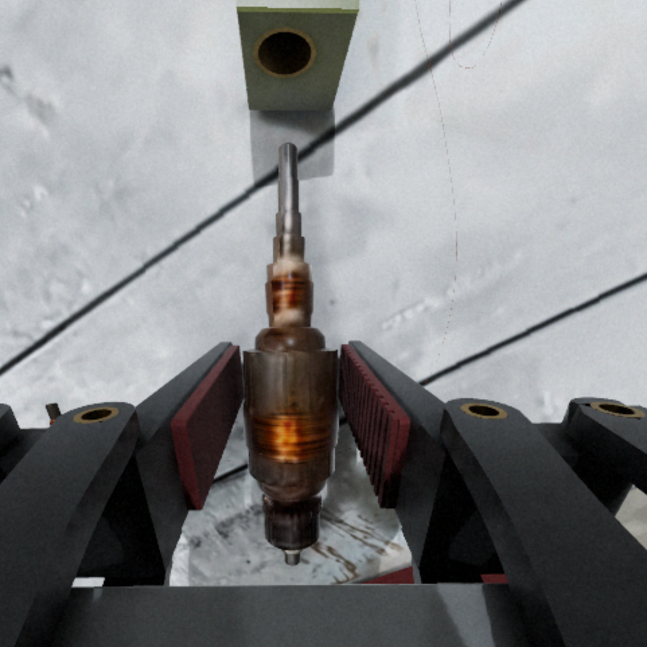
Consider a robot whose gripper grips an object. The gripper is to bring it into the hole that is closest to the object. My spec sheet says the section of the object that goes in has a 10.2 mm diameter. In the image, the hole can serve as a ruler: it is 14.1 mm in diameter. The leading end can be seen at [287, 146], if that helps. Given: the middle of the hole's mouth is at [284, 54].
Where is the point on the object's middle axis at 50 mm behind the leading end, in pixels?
[289, 321]
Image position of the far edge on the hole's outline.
[285, 74]
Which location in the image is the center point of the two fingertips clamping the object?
[290, 372]
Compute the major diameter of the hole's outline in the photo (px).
53 px
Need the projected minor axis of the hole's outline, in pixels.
42 px
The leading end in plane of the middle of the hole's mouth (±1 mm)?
No
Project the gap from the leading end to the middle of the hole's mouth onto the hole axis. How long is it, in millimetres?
17.0 mm
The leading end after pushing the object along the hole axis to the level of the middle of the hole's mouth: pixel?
[286, 73]
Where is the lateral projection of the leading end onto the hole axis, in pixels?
[286, 134]
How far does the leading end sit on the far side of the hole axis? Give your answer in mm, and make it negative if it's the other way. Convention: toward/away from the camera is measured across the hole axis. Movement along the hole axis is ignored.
+6.7
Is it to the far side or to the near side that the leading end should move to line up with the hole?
Near side
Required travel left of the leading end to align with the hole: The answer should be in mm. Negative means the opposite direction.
+0.5
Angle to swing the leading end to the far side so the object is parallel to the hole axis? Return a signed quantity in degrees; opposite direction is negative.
-1.1
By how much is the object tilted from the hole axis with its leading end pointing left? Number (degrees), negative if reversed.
-0.5
